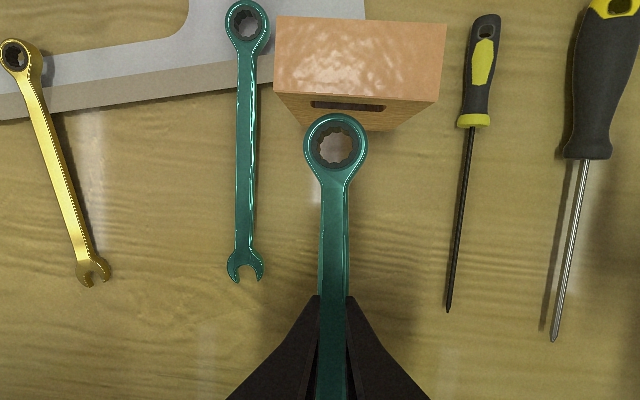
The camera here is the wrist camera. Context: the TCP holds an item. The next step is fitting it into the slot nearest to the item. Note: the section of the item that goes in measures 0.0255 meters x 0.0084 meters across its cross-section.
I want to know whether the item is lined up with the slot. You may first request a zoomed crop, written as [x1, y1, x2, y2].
[120, 0, 480, 360]
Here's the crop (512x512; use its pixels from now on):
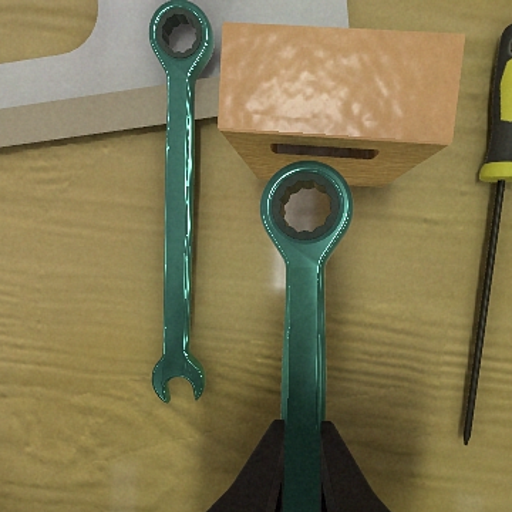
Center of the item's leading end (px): (307, 163)
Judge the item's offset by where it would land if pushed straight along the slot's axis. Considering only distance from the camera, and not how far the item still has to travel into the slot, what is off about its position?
It is too close to the camera
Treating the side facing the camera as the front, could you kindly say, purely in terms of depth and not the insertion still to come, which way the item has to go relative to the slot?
Toward the back
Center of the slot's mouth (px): (323, 151)
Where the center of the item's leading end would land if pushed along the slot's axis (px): (308, 148)
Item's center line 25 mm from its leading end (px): (305, 253)
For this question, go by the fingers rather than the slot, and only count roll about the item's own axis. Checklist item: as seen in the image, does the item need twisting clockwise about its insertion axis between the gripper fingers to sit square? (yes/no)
Yes
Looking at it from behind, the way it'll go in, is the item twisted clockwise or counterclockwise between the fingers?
counterclockwise
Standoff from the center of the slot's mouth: 4.1 mm
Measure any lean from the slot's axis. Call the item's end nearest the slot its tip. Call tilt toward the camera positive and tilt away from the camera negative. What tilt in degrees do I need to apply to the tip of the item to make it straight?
+8°
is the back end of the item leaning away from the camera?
no
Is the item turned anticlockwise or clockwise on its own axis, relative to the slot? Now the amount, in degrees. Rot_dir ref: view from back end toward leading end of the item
7° anticlockwise
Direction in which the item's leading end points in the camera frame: [0.02, -1.00, 0.02]
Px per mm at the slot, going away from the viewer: 0.8
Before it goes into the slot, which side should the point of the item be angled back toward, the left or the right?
It should be angled back toward the right.
